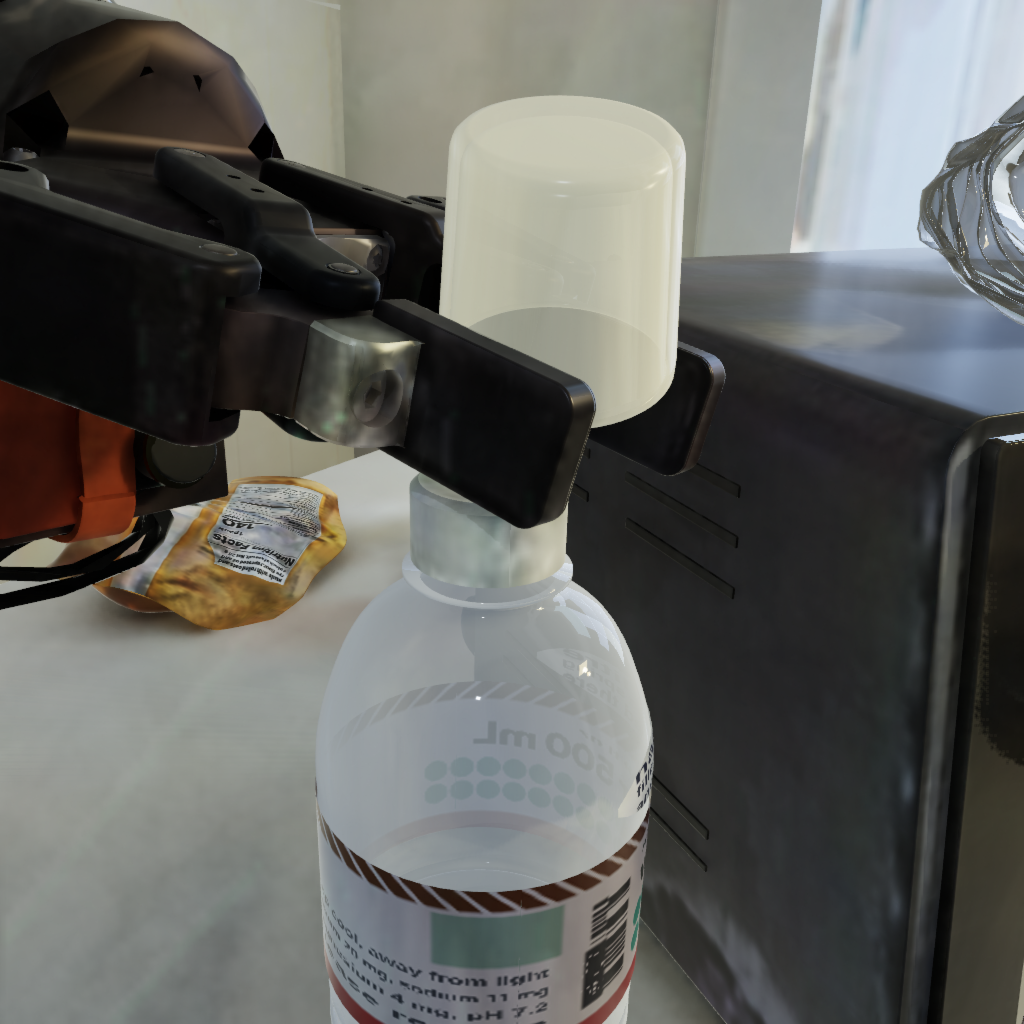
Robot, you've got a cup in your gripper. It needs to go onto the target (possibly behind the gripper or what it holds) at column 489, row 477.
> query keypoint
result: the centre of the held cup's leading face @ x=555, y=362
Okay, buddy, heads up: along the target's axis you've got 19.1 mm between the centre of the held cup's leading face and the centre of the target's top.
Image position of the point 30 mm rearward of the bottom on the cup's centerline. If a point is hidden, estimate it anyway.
x=564, y=187
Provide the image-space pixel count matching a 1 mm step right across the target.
5.9
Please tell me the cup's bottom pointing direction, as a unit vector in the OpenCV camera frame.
[-0.02, 0.76, 0.65]
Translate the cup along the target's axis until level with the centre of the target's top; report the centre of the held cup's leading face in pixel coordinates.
x=550, y=471
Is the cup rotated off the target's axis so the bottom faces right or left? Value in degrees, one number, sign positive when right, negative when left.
0
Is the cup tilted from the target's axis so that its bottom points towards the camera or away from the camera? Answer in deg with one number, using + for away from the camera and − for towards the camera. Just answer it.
19
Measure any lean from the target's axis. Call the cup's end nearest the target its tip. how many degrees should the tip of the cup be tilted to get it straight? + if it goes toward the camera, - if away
+19°
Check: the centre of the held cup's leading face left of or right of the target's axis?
right
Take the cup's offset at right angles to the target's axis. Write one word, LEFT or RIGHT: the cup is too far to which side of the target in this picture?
RIGHT
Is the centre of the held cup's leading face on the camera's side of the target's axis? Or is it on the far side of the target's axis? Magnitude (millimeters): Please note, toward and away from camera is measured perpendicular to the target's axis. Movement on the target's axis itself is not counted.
far side, 4.5 mm
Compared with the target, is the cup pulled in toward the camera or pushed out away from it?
Pushed out
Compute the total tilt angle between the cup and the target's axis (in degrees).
19°
